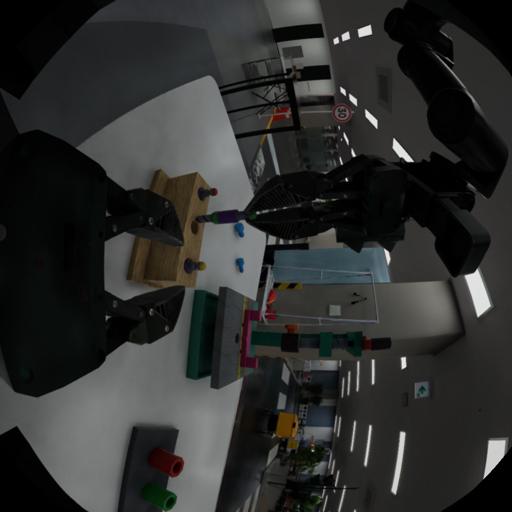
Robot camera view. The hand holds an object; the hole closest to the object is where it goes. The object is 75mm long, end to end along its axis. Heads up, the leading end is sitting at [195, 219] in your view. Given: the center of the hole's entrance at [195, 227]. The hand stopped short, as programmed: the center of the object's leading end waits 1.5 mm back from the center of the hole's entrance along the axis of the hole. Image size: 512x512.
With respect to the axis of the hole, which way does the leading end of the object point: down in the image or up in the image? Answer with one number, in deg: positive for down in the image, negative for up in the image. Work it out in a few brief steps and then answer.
Leading end at [195, 219]
50 mm back along its center line: [234, 216]
If it were straight, that would be at [234, 215]
The difference has a component of 0.6 px down in the image
At about 0.9 px/mm, that's 0.6 / 0.9 = 0.7 mm
Its rear end leans asin(0.7 / 50) = 1° that way, so its leading end points up in the image
So: -1
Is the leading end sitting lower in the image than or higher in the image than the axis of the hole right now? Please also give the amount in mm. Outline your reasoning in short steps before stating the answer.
Leading end at [195, 219], hole at [195, 227]
Gap along the axis ≈ 1.5 mm
Pushed straight in, it lands at [194, 219]
Its miss has a component of 7.6 px up in the image
Scale that way ≈ 0.83 px/mm
Offset = 7.6 / 0.83 = 9.2 mm
So: higher, 9.2 mm
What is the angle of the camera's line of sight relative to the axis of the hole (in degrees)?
58 deg
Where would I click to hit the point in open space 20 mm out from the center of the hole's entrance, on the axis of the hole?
[209, 226]
